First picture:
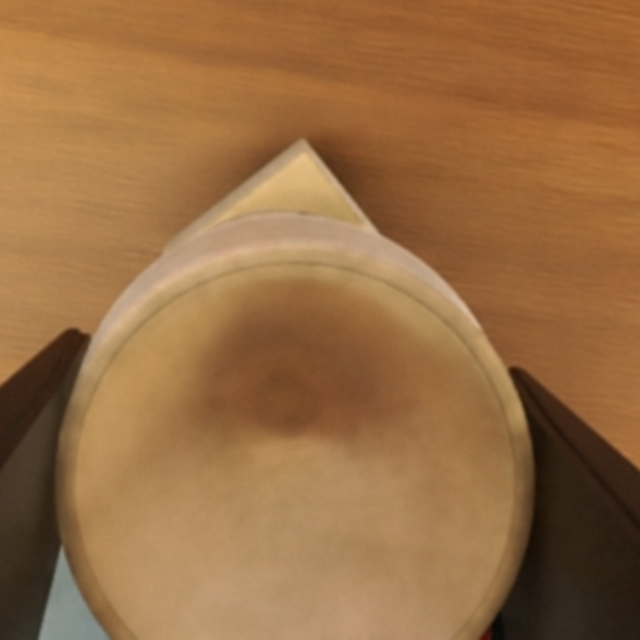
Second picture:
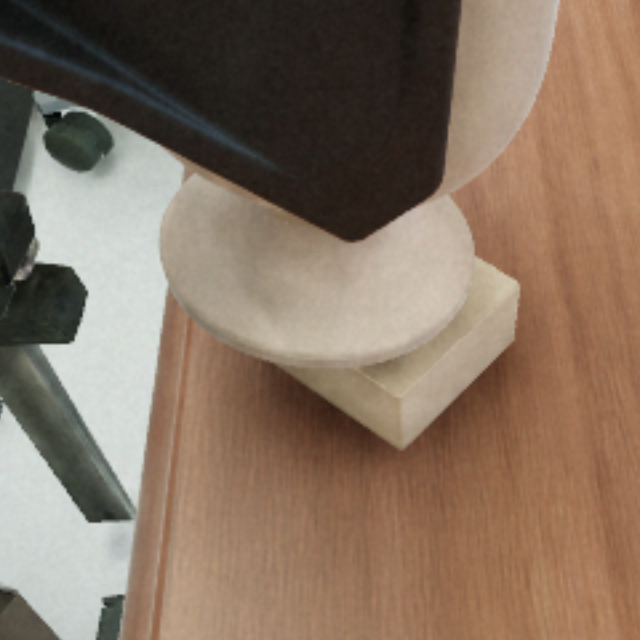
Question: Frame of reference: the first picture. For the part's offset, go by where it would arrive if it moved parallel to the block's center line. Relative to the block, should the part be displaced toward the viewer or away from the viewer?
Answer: Toward the viewer
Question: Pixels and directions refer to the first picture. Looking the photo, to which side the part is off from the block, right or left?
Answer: Left
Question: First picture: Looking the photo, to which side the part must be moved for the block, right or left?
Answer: Right
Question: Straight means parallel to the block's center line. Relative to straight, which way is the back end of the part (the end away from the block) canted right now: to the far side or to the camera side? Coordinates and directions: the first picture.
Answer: Camera side
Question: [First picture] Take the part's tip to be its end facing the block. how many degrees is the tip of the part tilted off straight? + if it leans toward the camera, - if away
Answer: -5°
